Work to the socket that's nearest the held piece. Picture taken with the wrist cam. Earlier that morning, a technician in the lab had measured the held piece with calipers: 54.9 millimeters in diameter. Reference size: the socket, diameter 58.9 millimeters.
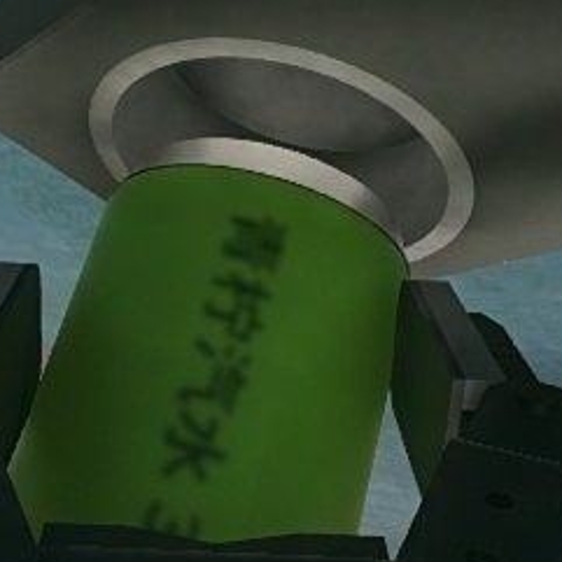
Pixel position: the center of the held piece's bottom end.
(266, 213)
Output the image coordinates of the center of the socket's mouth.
(275, 172)
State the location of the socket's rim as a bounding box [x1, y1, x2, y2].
[111, 56, 448, 260]
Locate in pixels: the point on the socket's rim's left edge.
(111, 125)
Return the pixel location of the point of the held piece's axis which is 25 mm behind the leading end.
(229, 341)
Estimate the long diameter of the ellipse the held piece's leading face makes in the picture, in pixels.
276
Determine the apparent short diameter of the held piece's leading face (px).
124
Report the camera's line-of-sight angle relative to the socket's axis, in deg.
58
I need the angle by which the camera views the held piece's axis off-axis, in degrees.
64
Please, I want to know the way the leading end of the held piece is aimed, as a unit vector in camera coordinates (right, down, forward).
[0.27, -0.86, 0.43]
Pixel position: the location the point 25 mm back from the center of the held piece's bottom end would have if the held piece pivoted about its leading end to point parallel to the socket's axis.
(231, 338)
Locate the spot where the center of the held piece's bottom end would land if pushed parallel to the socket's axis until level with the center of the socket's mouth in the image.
(269, 202)
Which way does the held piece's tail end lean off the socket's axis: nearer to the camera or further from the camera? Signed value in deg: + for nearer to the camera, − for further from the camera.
-4
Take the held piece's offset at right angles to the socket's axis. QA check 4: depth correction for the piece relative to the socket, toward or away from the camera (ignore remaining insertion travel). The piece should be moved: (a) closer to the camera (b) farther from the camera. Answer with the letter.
a
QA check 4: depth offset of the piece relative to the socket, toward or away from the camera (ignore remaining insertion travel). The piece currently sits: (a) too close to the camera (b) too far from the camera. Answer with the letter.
b
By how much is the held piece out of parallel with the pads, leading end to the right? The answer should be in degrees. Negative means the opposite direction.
14
